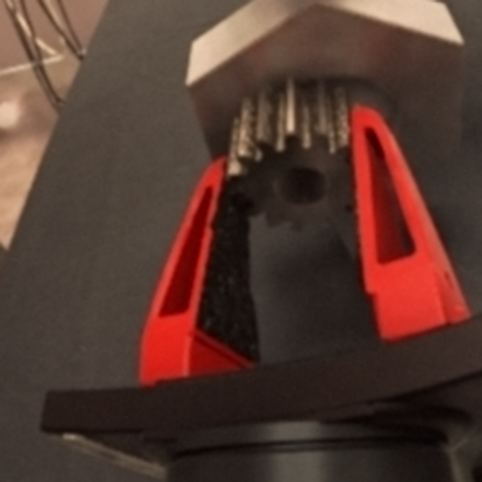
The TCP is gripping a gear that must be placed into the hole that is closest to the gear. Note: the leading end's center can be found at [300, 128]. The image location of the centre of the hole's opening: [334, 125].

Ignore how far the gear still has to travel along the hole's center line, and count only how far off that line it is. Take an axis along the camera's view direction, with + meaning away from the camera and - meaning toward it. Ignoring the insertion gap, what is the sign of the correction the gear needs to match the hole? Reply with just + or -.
+
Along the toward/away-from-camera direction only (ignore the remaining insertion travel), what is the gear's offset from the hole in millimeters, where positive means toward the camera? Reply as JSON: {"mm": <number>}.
{"mm": 4.5}
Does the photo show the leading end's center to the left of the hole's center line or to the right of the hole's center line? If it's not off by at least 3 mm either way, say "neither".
Left
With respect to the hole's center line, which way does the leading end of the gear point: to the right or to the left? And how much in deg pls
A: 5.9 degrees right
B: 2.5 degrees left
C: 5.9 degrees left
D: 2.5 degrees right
D
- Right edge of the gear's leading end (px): [367, 122]
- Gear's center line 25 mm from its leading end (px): [301, 185]
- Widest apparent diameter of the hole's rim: 135 px
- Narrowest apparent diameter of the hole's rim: 95 px
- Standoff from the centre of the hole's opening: 4.1 mm
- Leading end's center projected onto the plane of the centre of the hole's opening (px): [299, 120]
